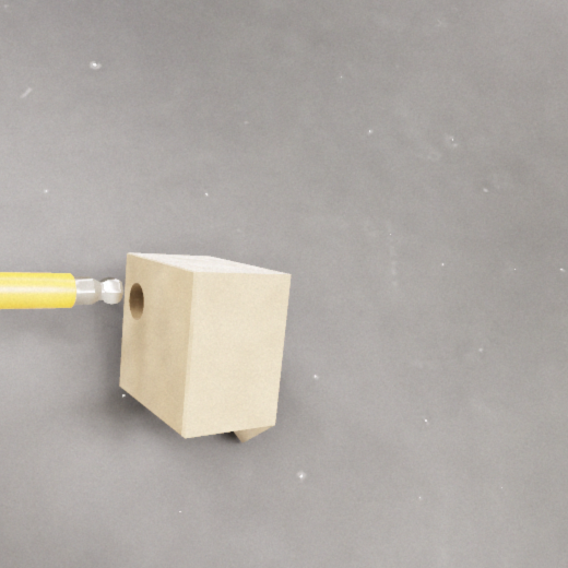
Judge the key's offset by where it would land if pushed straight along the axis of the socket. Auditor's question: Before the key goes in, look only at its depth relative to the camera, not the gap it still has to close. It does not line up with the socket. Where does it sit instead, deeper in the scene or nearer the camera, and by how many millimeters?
Nearer the camera, 4.0 mm
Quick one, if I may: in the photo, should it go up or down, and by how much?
Down, 2.6 mm
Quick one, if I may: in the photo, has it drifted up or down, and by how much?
Up, 2.6 mm
